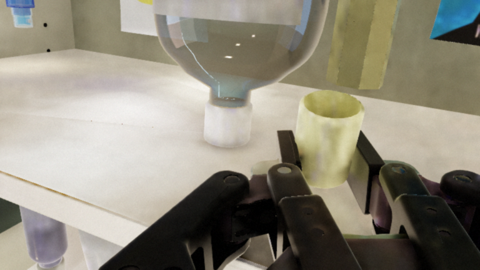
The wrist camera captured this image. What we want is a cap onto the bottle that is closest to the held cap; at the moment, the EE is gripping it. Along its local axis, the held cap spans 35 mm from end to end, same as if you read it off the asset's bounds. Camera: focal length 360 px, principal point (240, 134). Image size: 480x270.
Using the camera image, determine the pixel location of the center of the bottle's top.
(353, 82)
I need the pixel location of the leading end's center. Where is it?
(332, 103)
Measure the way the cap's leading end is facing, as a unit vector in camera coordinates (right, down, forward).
[-0.01, -0.82, -0.57]
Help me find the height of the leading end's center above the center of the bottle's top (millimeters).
9.0 mm
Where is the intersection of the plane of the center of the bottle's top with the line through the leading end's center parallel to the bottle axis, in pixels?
(335, 80)
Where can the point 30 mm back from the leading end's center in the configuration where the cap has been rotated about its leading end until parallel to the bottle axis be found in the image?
(320, 172)
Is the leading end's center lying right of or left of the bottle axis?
Left
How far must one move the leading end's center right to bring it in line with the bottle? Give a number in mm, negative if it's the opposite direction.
6.6
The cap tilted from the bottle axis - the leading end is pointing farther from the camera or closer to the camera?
Closer
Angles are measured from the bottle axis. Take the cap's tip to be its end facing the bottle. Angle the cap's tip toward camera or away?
away
